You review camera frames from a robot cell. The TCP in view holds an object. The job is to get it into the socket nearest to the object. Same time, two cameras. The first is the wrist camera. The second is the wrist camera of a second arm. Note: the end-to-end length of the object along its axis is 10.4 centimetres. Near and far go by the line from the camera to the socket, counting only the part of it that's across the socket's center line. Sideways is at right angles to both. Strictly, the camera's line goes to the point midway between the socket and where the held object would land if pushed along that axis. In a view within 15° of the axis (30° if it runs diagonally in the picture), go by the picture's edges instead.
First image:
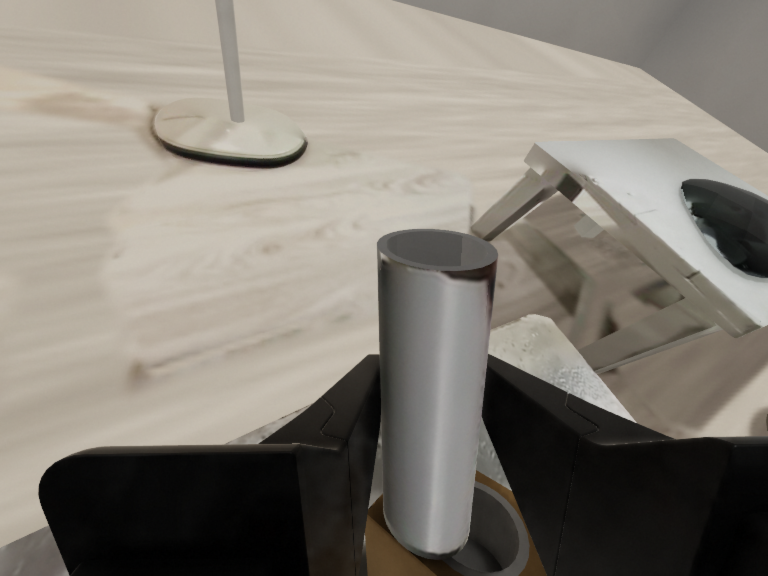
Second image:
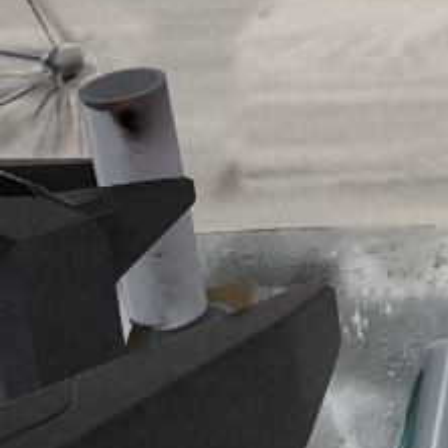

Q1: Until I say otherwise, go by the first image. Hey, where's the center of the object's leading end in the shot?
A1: [424, 515]
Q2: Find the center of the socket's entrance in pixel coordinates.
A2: [470, 522]
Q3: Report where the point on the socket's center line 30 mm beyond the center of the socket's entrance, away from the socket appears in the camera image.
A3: [475, 459]
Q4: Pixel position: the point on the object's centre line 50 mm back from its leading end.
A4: [428, 404]
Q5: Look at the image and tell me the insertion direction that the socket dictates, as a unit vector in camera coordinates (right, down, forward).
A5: [0.03, 0.95, 0.33]
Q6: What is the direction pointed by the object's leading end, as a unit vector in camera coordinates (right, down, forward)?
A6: [0.02, 0.94, 0.33]
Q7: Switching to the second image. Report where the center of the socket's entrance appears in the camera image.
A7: [190, 326]
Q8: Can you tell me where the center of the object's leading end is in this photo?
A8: [168, 311]
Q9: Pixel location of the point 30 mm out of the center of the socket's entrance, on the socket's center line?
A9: [178, 264]
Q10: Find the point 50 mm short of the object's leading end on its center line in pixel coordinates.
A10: [147, 206]
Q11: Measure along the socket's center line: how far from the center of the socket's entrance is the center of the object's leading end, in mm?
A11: 1.2 mm
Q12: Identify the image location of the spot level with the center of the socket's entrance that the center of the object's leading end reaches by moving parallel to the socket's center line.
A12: [169, 313]
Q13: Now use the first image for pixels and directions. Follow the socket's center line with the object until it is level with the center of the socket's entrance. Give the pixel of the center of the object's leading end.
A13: [424, 517]
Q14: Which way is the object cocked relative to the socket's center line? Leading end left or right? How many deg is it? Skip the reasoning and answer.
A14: Left, 1 degree
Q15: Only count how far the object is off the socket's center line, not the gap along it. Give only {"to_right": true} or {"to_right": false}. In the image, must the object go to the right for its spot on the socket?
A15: {"to_right": true}
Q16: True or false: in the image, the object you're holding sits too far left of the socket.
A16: True
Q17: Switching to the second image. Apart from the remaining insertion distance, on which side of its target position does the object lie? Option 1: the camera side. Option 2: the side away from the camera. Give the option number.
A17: 2
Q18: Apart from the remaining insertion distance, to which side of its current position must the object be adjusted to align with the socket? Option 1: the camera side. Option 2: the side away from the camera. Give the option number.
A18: 1
